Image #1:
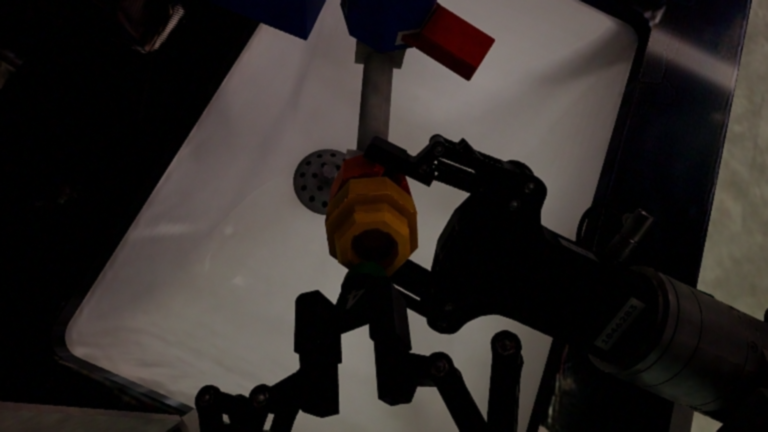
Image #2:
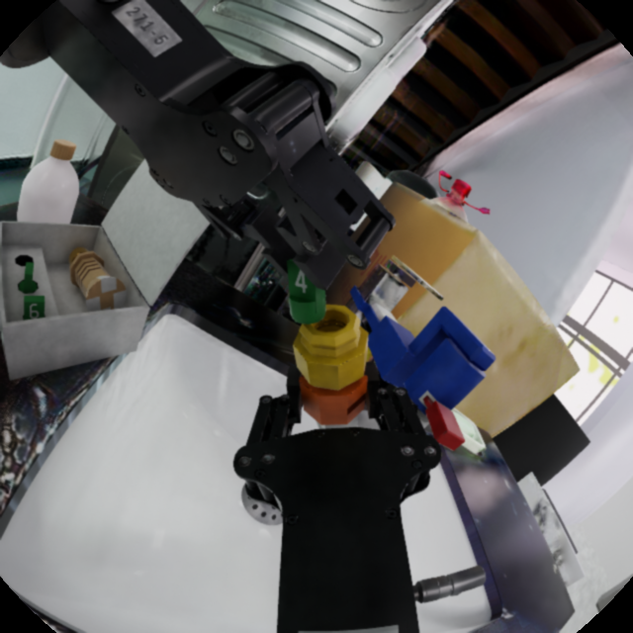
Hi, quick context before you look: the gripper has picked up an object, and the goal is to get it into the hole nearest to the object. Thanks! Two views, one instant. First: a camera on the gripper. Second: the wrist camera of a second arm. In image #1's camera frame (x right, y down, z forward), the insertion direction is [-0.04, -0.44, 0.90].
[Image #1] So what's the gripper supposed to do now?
Tilt the object's rear end 9° to the right and 7° away from the viewer, pivoting on its leading end. Shift the object 2.2 mm to the right and 9.7 mm toward the viewer. Then slide it straight in.
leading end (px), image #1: (367, 278)
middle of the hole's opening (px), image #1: (373, 250)
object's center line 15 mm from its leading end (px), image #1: (361, 299)
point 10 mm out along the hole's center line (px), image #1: (373, 265)
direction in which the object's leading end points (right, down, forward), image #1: [0.11, -0.33, 0.94]
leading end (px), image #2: (308, 317)
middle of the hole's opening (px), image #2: (329, 319)
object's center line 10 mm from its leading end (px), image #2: (307, 297)
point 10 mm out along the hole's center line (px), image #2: (328, 301)
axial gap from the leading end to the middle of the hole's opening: 3.8 mm
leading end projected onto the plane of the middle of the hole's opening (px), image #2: (309, 323)
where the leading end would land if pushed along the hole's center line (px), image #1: (367, 273)

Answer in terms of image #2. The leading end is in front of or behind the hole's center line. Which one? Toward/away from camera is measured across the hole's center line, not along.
in front

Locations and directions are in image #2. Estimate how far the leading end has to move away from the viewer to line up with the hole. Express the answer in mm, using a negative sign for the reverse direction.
1.8

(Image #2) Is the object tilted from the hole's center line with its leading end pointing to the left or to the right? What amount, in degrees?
left, 3°

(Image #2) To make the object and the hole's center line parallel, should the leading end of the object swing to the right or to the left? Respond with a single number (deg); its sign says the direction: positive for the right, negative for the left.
3

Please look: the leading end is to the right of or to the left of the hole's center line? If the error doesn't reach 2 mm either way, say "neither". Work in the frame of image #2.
left

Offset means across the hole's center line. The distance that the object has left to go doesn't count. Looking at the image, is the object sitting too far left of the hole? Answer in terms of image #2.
Yes
